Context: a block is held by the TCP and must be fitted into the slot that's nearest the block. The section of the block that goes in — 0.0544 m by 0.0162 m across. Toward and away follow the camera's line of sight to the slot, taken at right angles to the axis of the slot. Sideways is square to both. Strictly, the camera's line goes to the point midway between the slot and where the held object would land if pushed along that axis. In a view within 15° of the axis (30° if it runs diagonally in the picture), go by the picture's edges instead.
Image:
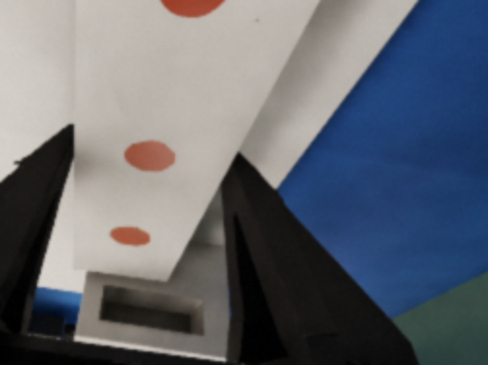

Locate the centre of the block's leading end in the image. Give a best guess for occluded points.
(121, 262)

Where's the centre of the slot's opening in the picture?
(152, 309)

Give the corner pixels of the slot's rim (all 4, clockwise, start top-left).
(104, 284), (203, 300), (204, 336), (98, 319)

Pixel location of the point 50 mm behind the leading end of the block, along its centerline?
(132, 220)

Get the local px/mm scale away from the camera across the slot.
1.8

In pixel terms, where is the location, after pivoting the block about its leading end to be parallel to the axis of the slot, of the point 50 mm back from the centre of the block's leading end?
(133, 219)

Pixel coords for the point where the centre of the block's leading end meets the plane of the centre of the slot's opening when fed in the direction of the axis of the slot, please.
(120, 264)

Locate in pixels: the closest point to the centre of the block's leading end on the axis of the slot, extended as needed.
(153, 308)

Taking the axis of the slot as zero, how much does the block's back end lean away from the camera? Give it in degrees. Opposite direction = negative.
-1

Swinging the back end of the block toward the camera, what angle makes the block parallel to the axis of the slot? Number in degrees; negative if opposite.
-1

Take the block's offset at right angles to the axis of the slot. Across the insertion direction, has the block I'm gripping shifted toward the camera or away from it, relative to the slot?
It has shifted away from the camera.

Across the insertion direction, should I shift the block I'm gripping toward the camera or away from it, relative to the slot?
I should shift it toward the camera.
